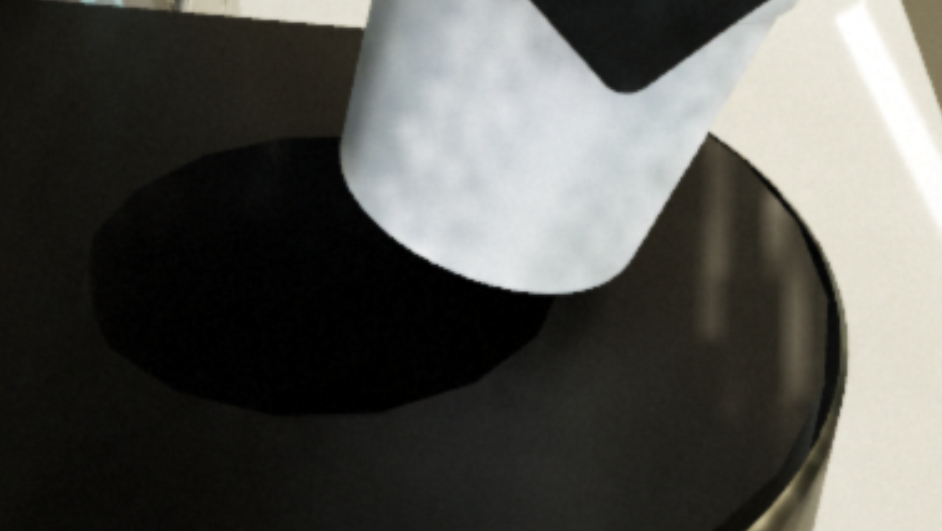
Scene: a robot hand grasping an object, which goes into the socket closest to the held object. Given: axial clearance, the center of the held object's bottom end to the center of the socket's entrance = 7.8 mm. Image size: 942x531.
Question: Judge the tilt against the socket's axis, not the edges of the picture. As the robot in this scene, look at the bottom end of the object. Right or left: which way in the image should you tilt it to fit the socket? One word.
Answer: right
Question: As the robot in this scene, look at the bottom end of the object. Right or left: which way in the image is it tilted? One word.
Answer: left
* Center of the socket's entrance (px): x=327, y=259
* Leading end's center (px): x=484, y=203
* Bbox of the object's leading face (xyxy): [339, 116, 625, 302]
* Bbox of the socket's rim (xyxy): [82, 137, 560, 417]
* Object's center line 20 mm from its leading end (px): x=540, y=59
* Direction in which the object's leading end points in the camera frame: [-0.32, 0.78, 0.54]
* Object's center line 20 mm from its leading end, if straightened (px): x=491, y=51
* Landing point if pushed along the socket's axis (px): x=482, y=257
